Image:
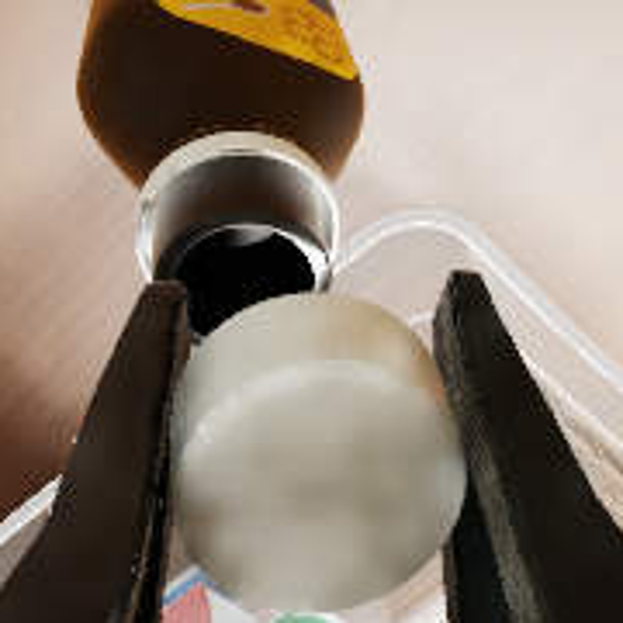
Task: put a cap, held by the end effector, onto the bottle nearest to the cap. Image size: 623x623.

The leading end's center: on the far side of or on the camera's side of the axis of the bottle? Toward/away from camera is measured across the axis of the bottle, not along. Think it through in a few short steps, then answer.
Leading end at (308, 417), bottle at (243, 287)
Gap along the axis ≈ 30.8 mm
Pushed straight on, it lands at (283, 257)
Its miss has a component of 23.5 px towards the camera
Scale that way ≈ 6.01 px/mm
Offset = 23.5 / 6.01 = 3.9 mm
So: Camera's side

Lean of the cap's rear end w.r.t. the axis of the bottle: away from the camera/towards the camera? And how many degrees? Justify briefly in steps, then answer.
If it were straight, the cap would be seen about 43° from end-on
It's seen about 32° from end-on
Its rear end leans 43 - 32 = 11° towards the camera, so its leading end points away from the camera
So: 11° towards

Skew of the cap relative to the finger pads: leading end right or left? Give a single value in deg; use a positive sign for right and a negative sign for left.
-1
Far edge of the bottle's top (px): (253, 358)
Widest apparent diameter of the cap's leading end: 276 px
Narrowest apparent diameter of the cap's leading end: 240 px
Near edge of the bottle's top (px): (232, 210)
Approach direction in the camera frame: [-0.15, -0.44, 0.89]
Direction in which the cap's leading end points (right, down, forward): [-0.13, -0.26, 0.96]
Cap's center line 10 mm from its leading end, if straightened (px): (319, 485)
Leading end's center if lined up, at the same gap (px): (260, 451)
